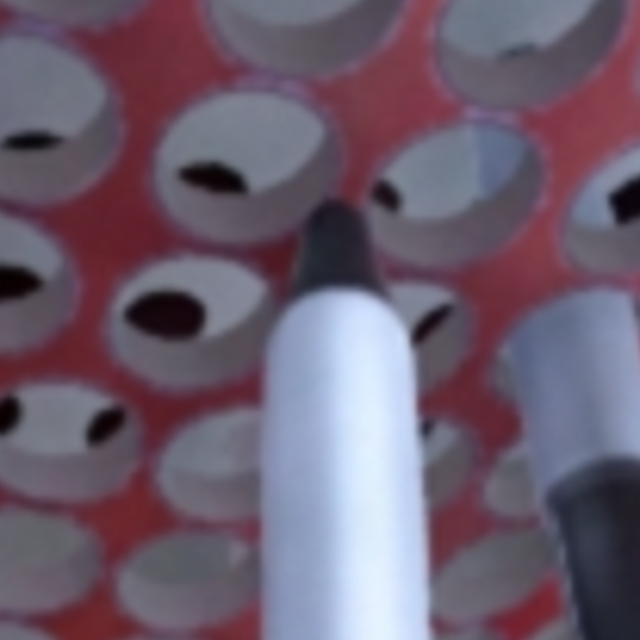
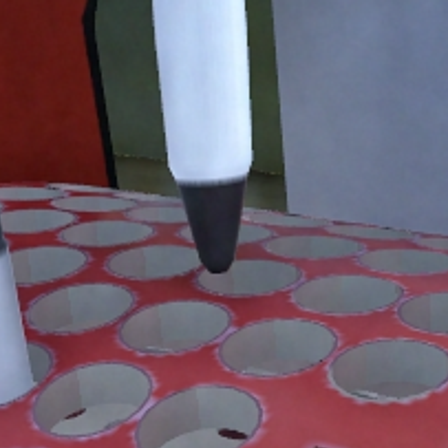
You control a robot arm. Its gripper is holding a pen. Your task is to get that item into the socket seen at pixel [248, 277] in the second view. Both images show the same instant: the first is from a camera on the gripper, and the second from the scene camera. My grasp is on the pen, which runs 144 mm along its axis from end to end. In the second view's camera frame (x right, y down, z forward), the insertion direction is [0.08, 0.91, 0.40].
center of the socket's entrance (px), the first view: [245, 169]
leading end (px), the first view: [334, 211]
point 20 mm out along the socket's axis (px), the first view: [276, 376]
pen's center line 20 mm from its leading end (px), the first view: [340, 428]
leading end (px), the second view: [218, 271]
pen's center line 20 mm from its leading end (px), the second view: [206, 107]
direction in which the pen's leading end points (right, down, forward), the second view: [0.08, 0.95, 0.30]
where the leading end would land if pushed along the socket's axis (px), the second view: [220, 293]
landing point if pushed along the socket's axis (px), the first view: [329, 183]
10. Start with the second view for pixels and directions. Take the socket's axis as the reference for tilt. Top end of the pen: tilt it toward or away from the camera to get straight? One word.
toward
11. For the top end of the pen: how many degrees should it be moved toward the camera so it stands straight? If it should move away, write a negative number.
+6°
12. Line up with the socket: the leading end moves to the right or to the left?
right
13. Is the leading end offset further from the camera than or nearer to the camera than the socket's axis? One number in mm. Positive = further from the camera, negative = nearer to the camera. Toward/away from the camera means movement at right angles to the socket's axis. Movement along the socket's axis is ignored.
-5.3
